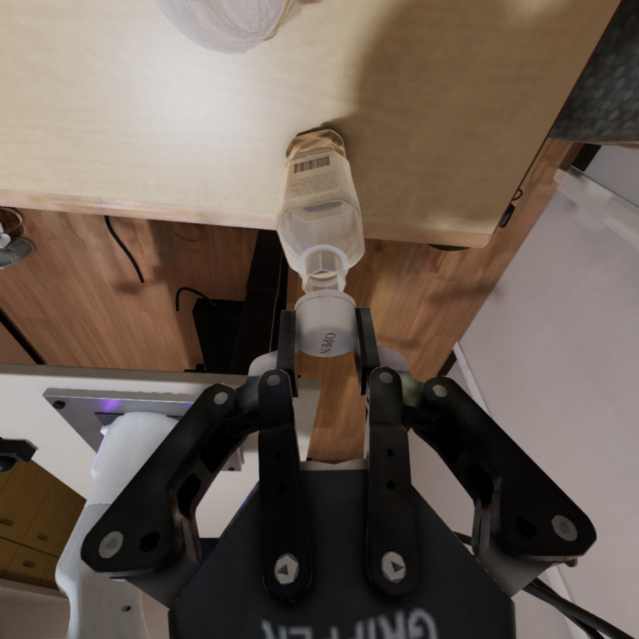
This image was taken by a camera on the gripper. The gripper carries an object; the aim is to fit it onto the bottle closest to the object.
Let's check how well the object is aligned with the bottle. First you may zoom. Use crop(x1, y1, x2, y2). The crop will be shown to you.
crop(240, 230, 390, 380)
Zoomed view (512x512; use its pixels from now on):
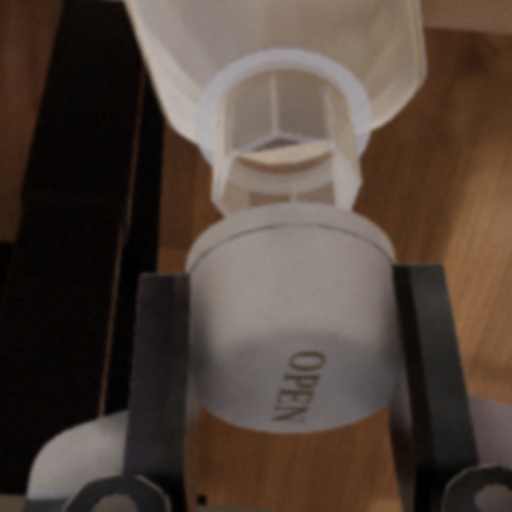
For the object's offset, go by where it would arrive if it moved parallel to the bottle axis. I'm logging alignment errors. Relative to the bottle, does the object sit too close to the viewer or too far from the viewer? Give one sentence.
It sits too close to the viewer.
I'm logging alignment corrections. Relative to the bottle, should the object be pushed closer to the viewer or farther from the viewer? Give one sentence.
It should be pushed farther from the viewer.
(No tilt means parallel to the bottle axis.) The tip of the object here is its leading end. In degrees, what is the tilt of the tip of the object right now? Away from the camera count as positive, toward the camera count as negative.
-11°
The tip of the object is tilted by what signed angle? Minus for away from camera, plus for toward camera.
+11°
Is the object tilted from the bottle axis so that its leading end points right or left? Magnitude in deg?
0°
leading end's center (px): (290,266)
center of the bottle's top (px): (285,192)
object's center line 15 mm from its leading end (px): (295,351)
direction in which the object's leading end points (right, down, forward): [-0.03, -0.83, 0.56]
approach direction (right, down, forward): [-0.02, -0.70, 0.71]
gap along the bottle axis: 26 mm
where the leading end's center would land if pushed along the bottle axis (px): (285,159)
